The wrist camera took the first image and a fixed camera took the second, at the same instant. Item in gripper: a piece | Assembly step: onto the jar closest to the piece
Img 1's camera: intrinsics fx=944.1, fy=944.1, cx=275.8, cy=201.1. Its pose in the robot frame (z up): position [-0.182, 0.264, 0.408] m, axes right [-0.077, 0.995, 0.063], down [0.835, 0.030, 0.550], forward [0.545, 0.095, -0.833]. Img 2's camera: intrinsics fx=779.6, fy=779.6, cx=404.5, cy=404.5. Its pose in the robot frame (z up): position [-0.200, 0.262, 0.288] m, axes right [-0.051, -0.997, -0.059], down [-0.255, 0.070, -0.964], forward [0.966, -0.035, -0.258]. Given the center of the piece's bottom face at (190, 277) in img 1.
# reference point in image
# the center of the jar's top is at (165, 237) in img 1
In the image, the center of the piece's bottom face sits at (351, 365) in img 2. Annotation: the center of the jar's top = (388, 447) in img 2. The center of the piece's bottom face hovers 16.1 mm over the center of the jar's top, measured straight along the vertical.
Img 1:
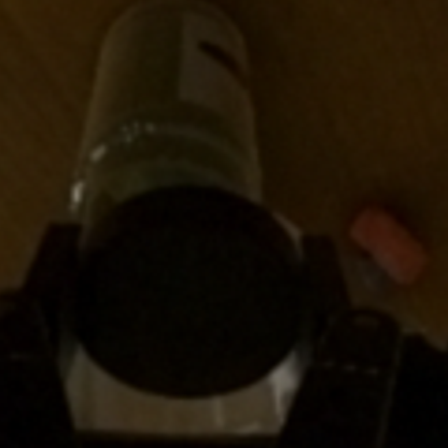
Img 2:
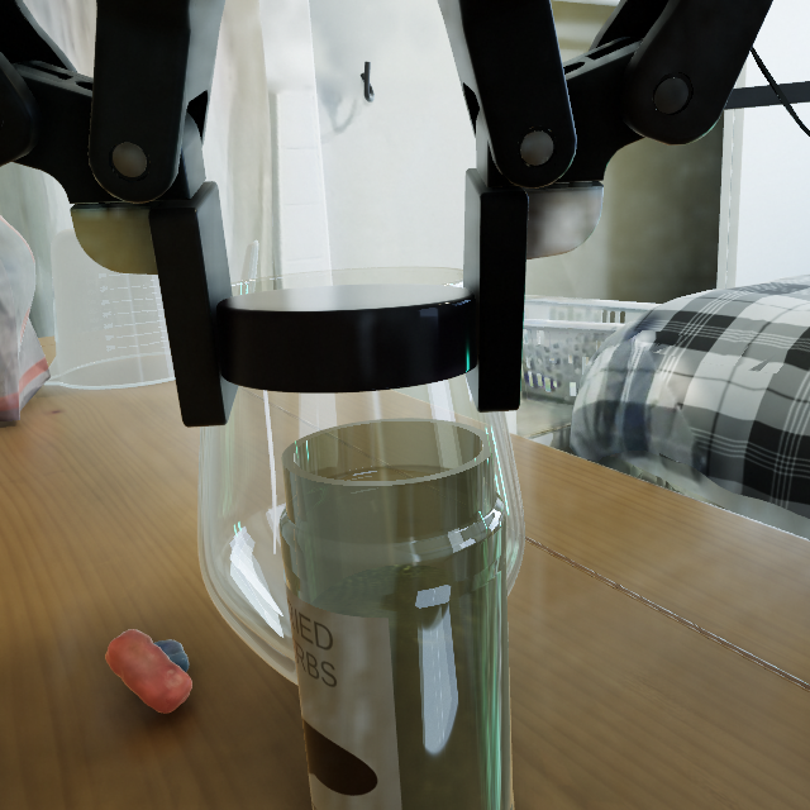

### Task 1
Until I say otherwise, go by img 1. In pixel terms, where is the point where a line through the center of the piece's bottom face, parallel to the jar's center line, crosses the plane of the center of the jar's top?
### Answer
(191, 230)
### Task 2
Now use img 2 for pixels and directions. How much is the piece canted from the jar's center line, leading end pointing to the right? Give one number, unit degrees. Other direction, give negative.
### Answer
-1
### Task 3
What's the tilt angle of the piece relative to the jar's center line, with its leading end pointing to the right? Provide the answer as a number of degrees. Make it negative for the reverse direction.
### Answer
-1
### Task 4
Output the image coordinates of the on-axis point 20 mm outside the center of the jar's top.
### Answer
(380, 338)
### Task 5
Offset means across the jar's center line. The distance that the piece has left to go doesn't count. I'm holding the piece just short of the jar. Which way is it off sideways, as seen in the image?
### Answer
Left.
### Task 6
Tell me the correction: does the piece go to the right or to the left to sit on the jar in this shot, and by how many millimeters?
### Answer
To the right, 5.5 millimeters
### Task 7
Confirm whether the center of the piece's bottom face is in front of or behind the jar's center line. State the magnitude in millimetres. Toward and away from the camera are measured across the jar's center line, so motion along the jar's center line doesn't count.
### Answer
in front, 1.9 mm
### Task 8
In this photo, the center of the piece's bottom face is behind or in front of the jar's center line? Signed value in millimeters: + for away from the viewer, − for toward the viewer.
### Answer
-1.9
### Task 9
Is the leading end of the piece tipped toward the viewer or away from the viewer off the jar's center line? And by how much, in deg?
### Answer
toward, 1 degree
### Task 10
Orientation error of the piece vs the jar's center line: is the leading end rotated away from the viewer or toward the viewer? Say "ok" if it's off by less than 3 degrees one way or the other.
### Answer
ok
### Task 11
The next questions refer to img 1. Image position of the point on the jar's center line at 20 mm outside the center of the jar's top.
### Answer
(161, 297)
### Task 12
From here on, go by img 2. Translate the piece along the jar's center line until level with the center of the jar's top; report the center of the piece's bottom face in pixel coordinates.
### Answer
(358, 453)
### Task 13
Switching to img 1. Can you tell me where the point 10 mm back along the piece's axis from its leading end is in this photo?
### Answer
(188, 311)
